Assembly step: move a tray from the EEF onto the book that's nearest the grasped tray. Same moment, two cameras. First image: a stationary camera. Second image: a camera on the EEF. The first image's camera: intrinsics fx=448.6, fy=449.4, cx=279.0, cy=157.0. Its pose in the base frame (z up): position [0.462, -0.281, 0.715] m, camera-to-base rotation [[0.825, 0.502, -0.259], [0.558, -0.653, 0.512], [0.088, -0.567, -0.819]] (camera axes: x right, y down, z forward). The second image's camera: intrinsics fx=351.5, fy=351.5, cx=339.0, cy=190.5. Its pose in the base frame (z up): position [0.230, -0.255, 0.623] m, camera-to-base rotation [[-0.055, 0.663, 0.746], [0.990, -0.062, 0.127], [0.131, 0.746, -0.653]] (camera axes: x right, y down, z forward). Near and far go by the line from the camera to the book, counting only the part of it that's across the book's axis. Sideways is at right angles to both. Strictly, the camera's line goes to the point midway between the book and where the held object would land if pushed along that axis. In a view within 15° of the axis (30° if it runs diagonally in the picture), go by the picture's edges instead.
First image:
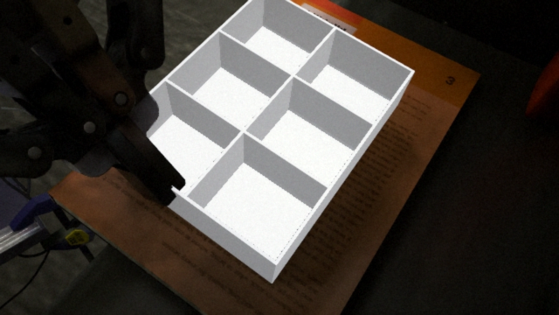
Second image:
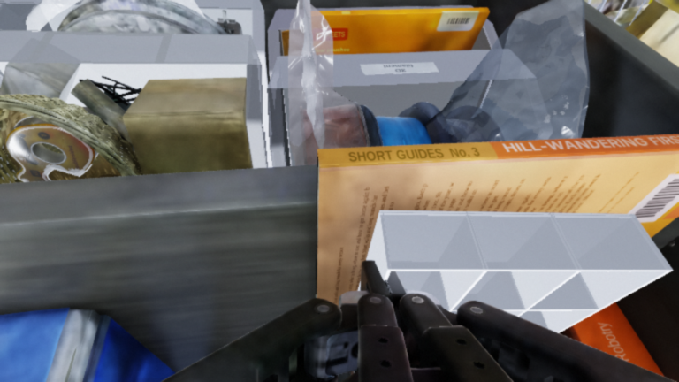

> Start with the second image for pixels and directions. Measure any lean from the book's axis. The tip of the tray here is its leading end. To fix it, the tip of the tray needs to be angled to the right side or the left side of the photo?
It needs to be angled to the left side.
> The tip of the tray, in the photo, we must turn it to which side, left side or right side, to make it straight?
left
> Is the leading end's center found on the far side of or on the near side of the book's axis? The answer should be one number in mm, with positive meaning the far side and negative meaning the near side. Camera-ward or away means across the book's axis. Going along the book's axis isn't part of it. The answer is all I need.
-15.8
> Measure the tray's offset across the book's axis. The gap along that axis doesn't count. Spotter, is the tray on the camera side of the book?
Yes
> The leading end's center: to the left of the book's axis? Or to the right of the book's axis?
Left
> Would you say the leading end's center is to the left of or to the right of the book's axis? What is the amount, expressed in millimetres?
Left, 16.6 mm
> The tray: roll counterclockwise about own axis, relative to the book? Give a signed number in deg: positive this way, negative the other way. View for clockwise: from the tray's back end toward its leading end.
0
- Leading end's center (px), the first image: x=266, y=135
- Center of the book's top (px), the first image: x=295, y=124
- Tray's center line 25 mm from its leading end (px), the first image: x=269, y=106
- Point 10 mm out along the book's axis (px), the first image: x=297, y=112
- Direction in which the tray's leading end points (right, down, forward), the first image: [-0.08, 0.47, 0.88]
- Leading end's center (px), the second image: x=472, y=259
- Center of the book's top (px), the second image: x=500, y=245
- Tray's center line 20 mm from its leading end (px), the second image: x=483, y=294
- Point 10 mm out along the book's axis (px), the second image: x=508, y=260
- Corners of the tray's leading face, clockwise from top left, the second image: x=378, y=209, x=633, y=212, x=534, y=291, x=357, y=292
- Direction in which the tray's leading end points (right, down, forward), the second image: [-0.03, -0.78, 0.62]
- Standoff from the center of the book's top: 9.8 mm
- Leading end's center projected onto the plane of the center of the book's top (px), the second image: x=466, y=243
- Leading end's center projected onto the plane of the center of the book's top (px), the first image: x=265, y=146
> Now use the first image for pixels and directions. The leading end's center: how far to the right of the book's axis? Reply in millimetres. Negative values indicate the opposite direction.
-14.3
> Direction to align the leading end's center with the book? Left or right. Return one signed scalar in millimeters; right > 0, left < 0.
14.3
